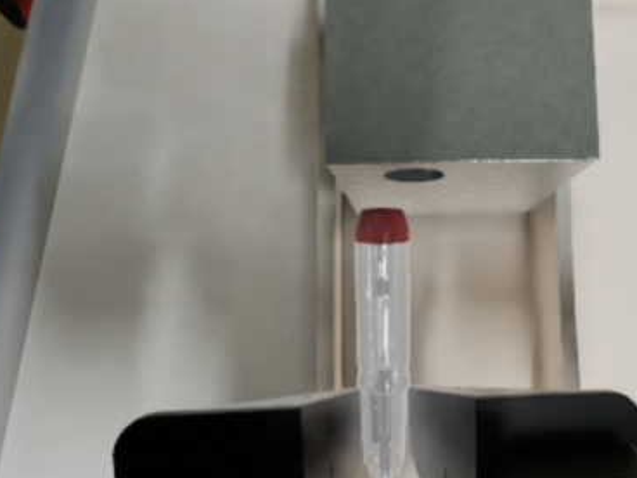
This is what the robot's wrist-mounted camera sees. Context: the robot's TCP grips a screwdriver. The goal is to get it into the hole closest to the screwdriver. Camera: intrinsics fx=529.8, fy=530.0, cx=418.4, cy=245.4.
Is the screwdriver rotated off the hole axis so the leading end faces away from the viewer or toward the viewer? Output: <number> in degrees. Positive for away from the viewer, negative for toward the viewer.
-13.5
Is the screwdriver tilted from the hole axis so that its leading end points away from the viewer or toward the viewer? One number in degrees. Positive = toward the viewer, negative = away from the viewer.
13.5
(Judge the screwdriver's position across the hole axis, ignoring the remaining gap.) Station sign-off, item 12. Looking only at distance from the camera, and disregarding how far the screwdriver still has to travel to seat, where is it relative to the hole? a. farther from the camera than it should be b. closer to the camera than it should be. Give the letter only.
a
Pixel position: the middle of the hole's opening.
(414, 175)
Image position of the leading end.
(381, 209)
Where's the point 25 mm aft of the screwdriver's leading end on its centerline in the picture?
(382, 298)
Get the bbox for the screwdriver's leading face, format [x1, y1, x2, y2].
[359, 207, 404, 210]
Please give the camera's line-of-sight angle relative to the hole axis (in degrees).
77.0
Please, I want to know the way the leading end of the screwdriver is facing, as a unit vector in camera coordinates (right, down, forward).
[0.00, -0.99, -0.14]
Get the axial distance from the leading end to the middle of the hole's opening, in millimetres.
8.0
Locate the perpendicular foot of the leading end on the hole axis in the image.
(414, 205)
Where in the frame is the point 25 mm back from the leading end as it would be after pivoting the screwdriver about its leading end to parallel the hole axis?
(382, 300)
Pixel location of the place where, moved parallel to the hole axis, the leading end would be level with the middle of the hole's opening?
(381, 180)
